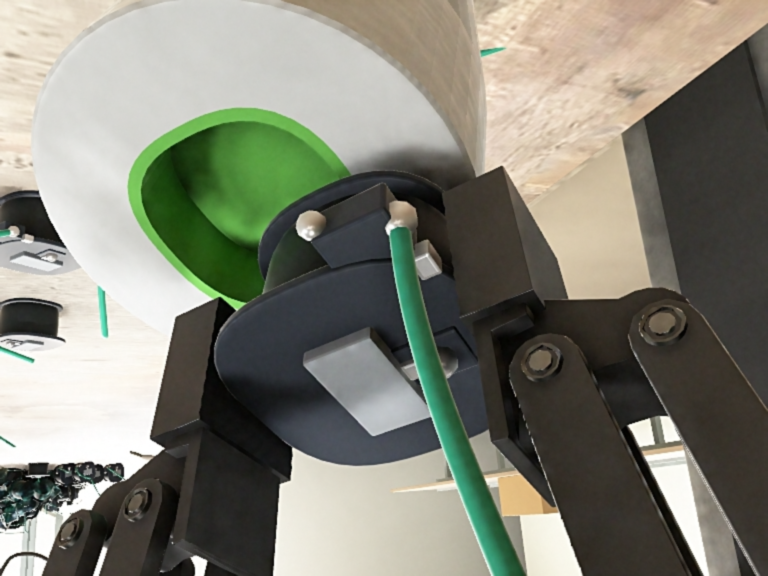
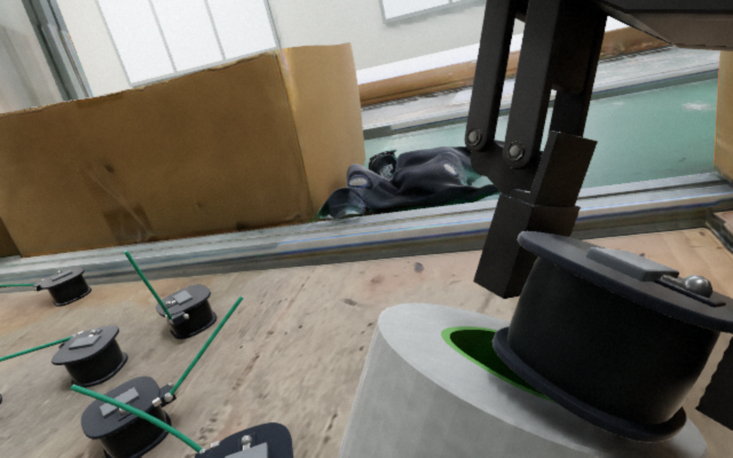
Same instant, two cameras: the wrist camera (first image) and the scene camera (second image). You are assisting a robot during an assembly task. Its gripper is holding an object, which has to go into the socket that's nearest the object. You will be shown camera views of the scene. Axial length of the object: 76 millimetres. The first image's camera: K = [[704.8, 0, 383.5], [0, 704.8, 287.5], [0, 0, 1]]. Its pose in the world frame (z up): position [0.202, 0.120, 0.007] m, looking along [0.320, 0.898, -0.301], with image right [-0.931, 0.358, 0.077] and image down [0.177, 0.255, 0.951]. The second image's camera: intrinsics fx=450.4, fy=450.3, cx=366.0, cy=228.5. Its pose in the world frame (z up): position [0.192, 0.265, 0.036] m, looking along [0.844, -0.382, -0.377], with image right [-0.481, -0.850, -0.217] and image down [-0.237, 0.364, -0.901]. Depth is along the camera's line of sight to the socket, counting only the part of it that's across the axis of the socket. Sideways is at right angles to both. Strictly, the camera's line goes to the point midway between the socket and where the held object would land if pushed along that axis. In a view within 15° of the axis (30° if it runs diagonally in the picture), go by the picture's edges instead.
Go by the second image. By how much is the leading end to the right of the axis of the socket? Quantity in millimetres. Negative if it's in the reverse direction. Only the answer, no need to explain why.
10.6
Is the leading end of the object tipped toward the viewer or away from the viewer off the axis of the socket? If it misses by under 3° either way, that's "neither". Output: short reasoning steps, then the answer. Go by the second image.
If it were straight, the object would be seen about 75° from end-on
It's seen about 70° from end-on
Its back end leans 75 - 70 = 5° toward the viewer, so its leading end points away from the viewer
So: away
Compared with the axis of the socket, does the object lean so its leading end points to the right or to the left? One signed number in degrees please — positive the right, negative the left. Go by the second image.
-4
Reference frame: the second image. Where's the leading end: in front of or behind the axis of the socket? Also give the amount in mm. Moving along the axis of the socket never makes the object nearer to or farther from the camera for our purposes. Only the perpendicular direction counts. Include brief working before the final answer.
The second image: leading end at (581, 377), socket at (525, 360)
The first image: leading end at (374, 265), socket at (254, 223)
Let g be the gap along the axis, d the offset away from the second image's camera, and s the offset to the right in the second image
s ≈ 10.6 mm
In the second image it looks 1.0 mm out along the axis: 0.96 g + 0.27 d - 0.01 s = 1.0
In the first image it looks 18.2 mm across the axis (right is positive): -0.98 d + 0.22 s = 18.2
Solving: g = 5.7 mm, d = -16.2 mm
So: 16.2 mm in front
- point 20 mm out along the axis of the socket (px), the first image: (215, 313)
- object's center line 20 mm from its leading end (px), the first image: (372, 369)
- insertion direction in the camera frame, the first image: [0.13, -0.67, 0.74]
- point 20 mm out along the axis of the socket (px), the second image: (554, 277)
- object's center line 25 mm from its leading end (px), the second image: (640, 251)
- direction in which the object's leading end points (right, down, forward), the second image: [-0.29, 0.93, 0.23]
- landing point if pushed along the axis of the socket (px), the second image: (571, 406)
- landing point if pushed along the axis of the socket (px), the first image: (380, 241)
